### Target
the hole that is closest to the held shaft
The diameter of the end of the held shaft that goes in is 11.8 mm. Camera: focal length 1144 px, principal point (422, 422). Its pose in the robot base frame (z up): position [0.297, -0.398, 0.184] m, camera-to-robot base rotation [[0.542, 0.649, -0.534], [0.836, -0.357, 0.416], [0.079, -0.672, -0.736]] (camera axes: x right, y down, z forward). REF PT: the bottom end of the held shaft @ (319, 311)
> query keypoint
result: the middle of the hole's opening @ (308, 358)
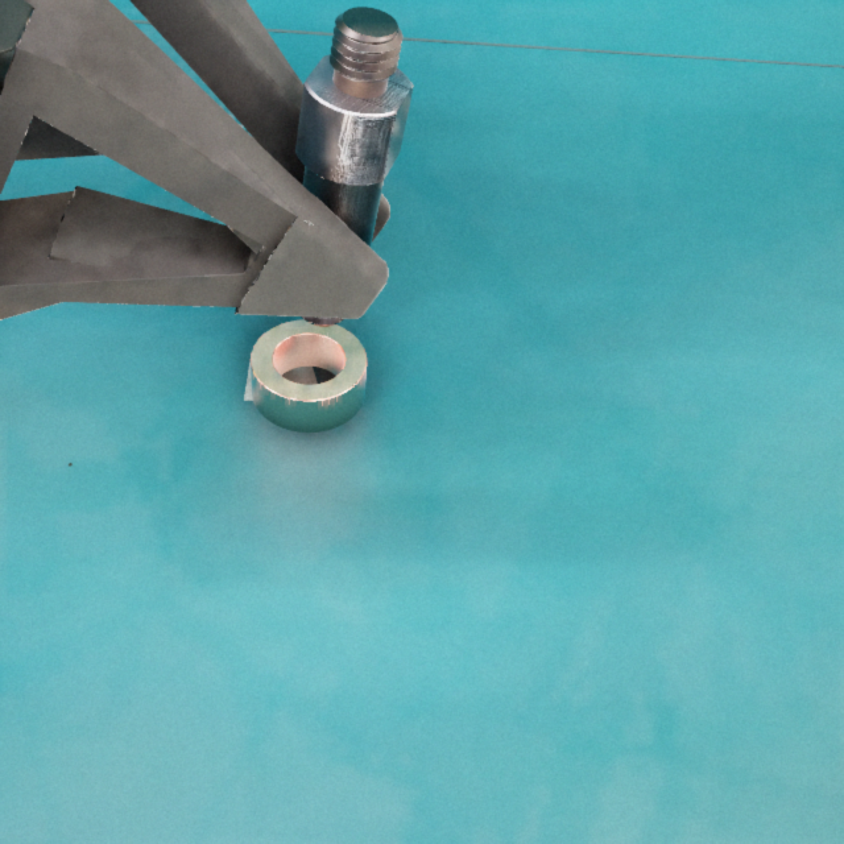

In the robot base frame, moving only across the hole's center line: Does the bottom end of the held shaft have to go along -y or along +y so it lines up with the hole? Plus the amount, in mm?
3.7 mm -y

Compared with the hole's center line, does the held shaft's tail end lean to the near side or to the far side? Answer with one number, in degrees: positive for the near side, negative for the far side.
0.3

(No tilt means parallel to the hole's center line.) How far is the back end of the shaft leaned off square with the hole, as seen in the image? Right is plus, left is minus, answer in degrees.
6.2°

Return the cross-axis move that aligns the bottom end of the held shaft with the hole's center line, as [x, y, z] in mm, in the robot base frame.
[2.1, -3.7, 0.0]

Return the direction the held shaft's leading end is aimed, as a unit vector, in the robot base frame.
[-0.06, -0.09, -0.99]

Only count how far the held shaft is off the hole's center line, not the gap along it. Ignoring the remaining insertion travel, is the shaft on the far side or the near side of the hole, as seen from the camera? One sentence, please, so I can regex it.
It is on the far side.

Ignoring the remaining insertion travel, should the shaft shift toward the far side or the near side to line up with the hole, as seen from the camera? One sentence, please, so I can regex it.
It should shift toward the near side.

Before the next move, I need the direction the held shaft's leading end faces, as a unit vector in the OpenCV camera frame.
[-0.19, 0.66, 0.73]

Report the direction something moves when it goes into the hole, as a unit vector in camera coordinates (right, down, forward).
[-0.08, 0.67, 0.74]

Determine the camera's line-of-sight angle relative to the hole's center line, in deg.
45.4

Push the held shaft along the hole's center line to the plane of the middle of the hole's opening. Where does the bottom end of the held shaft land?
(319, 346)

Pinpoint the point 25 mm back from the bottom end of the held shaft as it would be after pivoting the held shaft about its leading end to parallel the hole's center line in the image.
(321, 215)

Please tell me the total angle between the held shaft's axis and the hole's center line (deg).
6.2

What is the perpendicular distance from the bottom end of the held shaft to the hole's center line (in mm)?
4.3
